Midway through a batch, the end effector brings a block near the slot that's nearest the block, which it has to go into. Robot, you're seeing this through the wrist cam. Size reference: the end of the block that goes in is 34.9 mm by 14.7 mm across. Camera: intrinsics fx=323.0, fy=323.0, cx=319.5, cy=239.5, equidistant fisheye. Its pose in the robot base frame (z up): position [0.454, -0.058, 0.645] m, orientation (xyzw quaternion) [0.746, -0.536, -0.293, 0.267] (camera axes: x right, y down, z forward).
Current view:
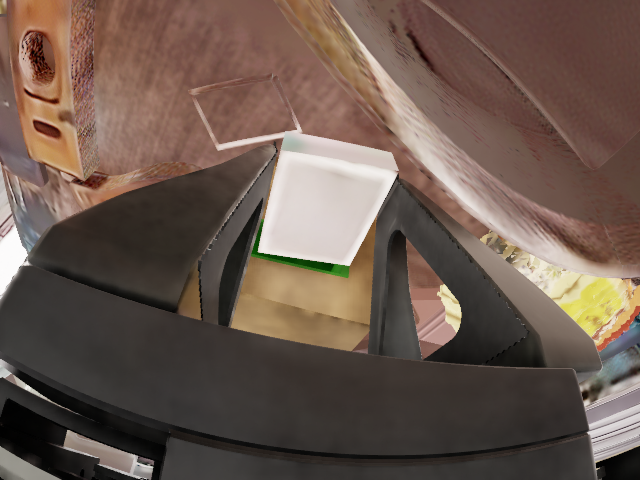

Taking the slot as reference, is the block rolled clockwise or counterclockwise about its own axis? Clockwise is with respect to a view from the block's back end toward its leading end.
counterclockwise

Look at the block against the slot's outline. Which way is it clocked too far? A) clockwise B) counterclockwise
B

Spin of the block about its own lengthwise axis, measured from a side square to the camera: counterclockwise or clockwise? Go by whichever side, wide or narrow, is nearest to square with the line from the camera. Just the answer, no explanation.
counterclockwise

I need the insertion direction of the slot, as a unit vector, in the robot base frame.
[-1.00, 0.00, 0.00]

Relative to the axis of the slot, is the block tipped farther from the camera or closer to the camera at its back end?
farther

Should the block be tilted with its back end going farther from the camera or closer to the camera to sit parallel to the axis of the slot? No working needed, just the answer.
closer

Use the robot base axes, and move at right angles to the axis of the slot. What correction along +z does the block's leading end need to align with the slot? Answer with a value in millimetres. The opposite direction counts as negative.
-0.3

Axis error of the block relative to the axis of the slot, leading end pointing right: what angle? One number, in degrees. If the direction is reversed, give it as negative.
0

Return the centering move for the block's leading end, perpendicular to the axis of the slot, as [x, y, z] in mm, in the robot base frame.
[0.0, 3.2, -0.3]

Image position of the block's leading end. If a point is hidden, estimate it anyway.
(305, 247)

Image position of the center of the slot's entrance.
(296, 248)

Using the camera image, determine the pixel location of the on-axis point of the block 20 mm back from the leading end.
(319, 208)

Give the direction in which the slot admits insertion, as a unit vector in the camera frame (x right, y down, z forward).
[-0.25, 0.64, 0.72]

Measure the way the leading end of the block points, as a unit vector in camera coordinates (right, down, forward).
[-0.27, 0.68, 0.68]

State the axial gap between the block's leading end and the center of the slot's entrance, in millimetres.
2.0

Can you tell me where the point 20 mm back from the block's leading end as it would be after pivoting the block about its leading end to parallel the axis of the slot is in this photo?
(318, 210)

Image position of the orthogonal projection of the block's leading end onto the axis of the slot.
(297, 244)
